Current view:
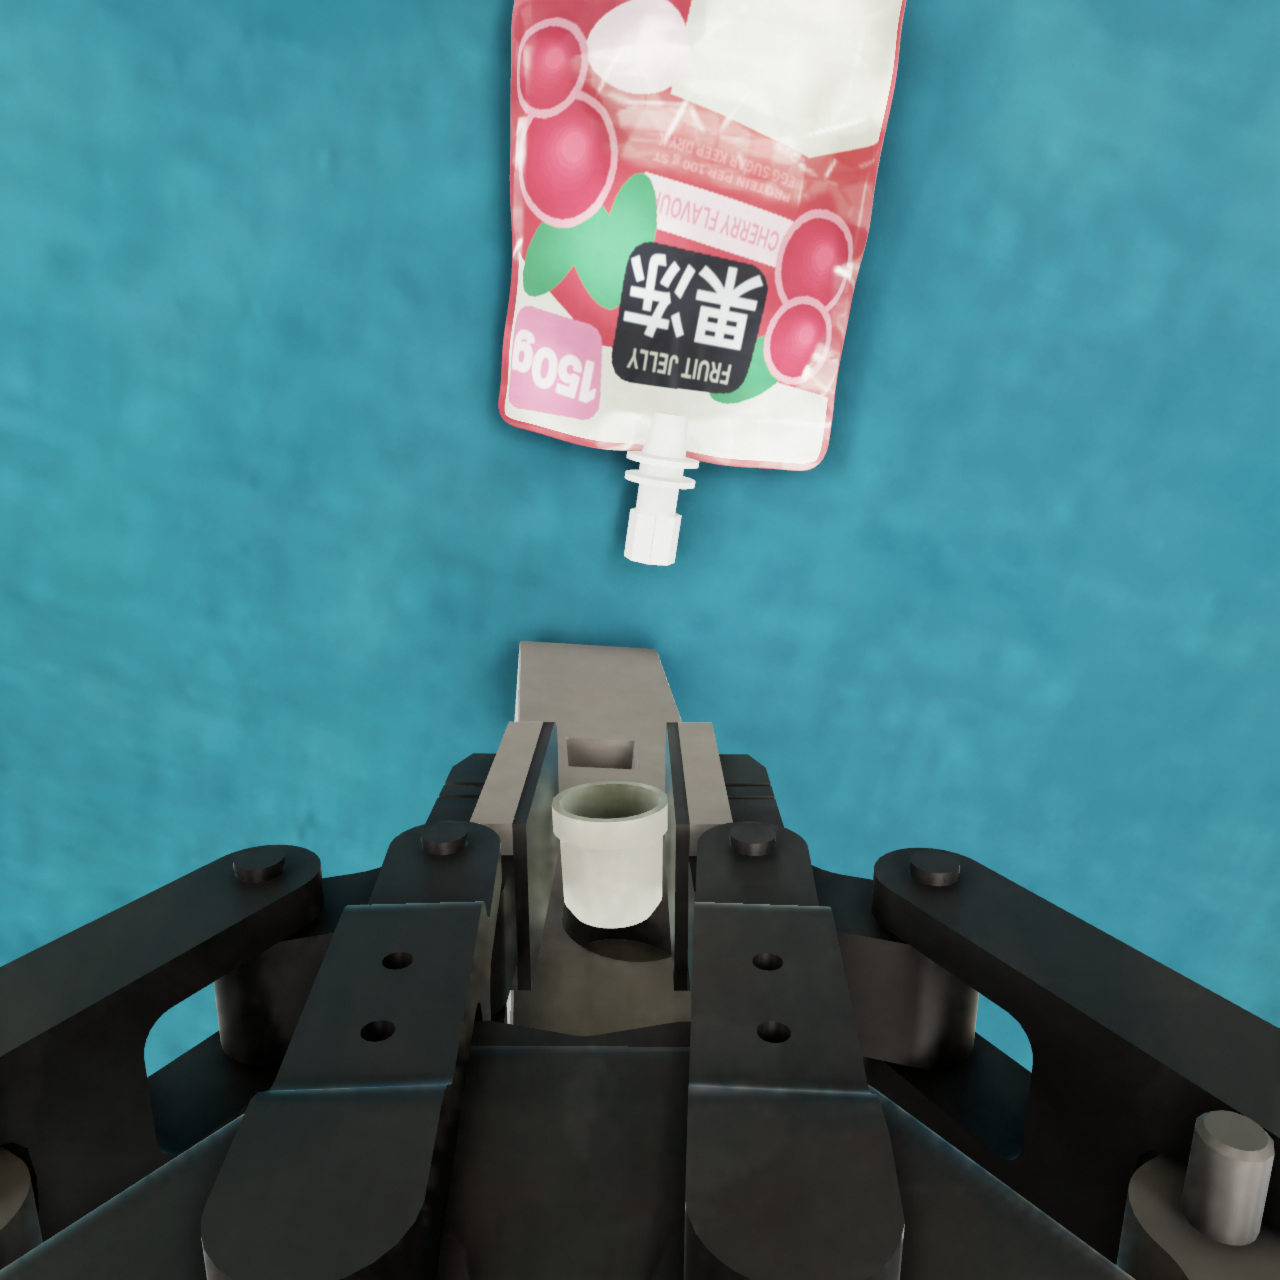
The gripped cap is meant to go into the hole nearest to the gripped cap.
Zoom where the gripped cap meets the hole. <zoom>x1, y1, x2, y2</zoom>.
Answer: <zoom>440, 750, 730, 1040</zoom>
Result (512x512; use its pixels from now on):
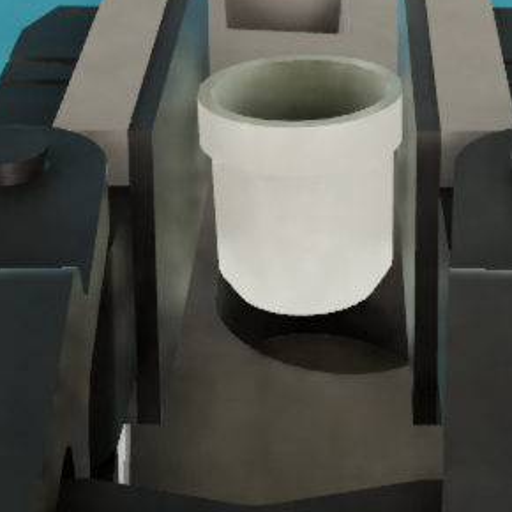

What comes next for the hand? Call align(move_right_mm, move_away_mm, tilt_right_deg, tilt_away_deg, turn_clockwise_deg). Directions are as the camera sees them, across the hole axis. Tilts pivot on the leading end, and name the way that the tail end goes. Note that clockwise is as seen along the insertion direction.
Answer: align(2.5, 3.9, 7, -6, 0)
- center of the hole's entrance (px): (334, 301)
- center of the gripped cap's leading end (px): (306, 281)
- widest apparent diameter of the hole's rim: 240 px
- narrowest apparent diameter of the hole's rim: 135 px
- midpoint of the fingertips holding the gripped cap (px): (300, 92)
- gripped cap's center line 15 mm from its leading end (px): (301, 109)
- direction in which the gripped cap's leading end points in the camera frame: [0.02, 0.98, 0.20]
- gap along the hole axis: 4.0 mm
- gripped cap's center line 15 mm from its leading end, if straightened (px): (322, 118)
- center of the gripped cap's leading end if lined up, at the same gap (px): (338, 259)
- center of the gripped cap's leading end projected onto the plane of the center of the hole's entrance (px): (301, 324)
